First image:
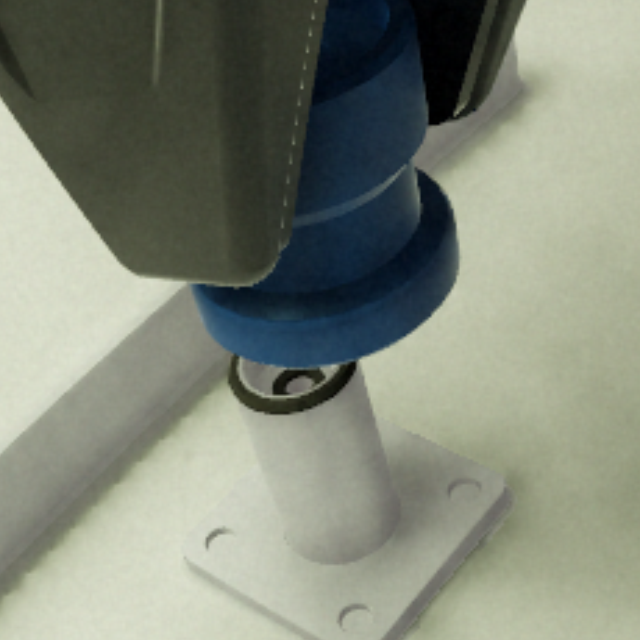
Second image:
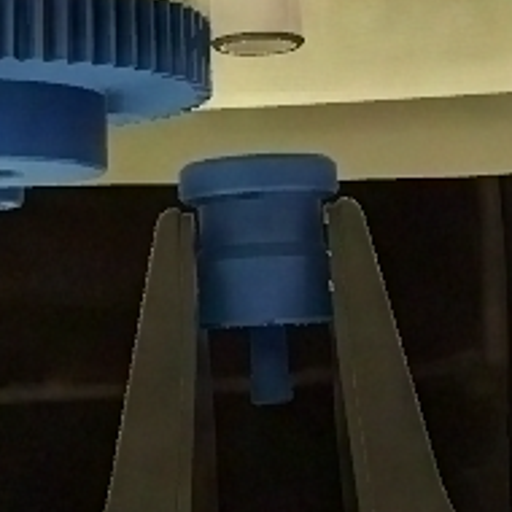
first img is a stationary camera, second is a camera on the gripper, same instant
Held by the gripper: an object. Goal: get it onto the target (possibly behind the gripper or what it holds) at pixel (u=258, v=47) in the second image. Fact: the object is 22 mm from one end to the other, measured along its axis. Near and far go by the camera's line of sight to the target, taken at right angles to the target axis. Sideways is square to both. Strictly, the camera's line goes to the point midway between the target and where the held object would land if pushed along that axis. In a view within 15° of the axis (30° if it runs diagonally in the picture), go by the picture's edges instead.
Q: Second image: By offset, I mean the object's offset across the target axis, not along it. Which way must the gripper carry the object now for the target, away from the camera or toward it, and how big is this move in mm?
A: Toward the camera, 6.7 mm.

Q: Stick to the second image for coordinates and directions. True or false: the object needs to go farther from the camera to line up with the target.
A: False

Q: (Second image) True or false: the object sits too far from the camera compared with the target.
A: True
